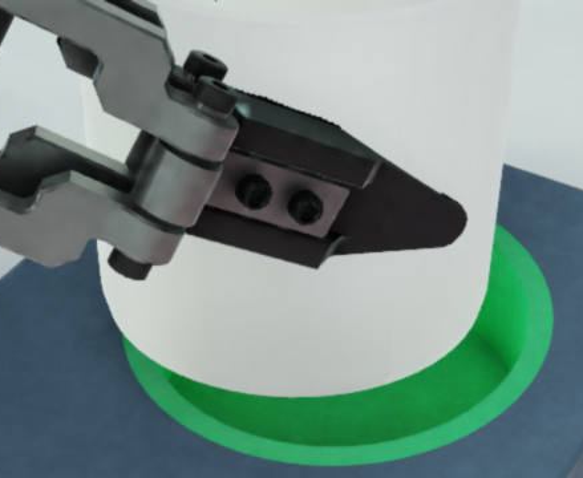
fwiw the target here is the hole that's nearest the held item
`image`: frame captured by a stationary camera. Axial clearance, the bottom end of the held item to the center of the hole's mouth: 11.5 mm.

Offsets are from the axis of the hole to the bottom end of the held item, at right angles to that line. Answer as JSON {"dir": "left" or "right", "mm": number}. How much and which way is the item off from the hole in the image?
{"dir": "left", "mm": 8.4}
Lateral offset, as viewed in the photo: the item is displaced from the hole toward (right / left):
Left
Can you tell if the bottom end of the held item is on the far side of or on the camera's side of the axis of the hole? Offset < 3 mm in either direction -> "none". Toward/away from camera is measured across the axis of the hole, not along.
camera's side
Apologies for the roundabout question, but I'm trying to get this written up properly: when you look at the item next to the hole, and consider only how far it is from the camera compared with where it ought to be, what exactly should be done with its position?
Move it farther from the camera
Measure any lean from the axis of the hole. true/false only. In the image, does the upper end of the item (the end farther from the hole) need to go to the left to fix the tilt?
true
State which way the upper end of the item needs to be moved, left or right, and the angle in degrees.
Left, 3 degrees
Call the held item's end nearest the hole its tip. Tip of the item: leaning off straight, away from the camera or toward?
Toward
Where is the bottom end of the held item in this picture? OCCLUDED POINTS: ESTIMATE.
(295, 286)
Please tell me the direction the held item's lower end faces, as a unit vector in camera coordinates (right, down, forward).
[-0.04, 0.84, 0.54]
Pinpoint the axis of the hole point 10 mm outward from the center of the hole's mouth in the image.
(337, 271)
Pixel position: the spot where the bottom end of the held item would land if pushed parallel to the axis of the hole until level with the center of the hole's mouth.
(297, 329)
